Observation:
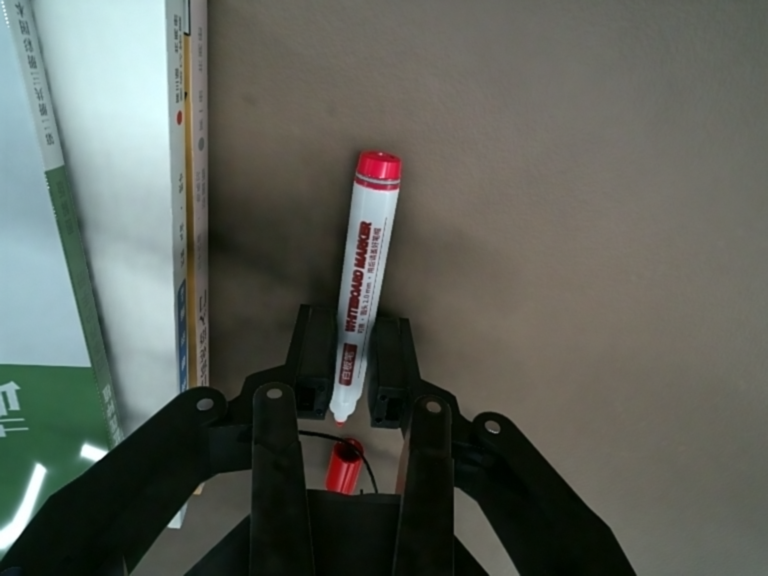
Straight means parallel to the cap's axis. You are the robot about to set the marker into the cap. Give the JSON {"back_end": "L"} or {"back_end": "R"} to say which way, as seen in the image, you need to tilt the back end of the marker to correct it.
{"back_end": "R"}

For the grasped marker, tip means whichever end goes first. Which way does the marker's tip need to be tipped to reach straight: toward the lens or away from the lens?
Toward the lens, by 2.0°.

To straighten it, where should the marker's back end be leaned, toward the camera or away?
It should be leaned away from the camera.

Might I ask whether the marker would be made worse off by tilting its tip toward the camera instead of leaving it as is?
No

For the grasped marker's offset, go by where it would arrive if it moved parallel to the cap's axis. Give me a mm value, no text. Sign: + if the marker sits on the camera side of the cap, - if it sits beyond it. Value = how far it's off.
-1.2

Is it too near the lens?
No

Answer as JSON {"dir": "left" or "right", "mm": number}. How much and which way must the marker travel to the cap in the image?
{"dir": "right", "mm": 8.2}
